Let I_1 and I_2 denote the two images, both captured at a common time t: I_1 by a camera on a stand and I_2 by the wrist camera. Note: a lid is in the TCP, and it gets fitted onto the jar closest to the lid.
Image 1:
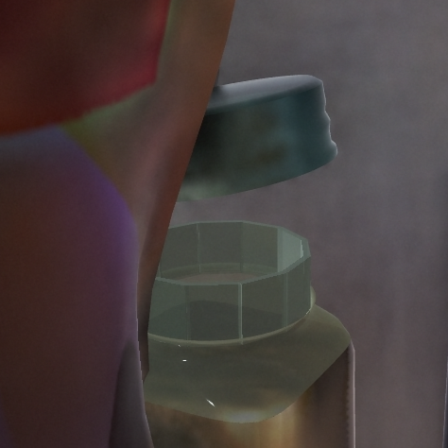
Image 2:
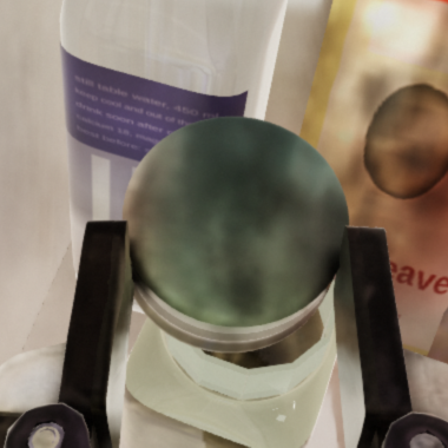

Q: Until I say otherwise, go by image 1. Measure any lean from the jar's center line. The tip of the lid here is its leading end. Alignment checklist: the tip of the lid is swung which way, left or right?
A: right
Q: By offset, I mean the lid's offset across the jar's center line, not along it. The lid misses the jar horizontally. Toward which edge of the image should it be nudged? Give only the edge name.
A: left
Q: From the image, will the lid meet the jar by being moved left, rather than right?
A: Yes
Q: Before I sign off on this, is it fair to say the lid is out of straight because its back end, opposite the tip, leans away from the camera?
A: Yes
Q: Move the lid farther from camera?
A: No
